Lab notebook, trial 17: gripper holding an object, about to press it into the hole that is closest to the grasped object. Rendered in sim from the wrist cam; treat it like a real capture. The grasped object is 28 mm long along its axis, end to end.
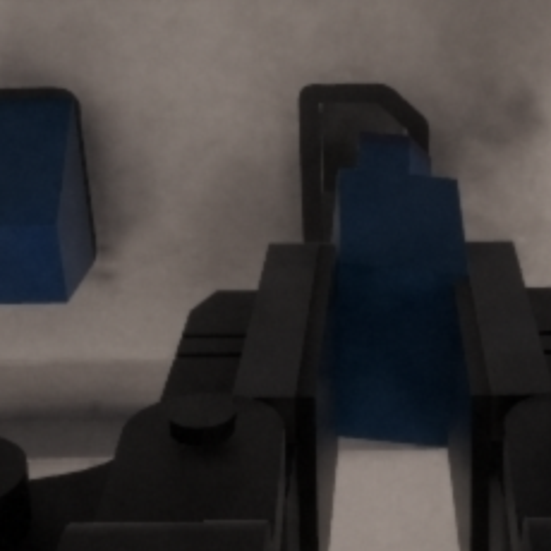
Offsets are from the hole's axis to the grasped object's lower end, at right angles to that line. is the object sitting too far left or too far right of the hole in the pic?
too far right
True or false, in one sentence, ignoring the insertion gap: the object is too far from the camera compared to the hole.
True, it is too far from the camera.
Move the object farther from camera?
No
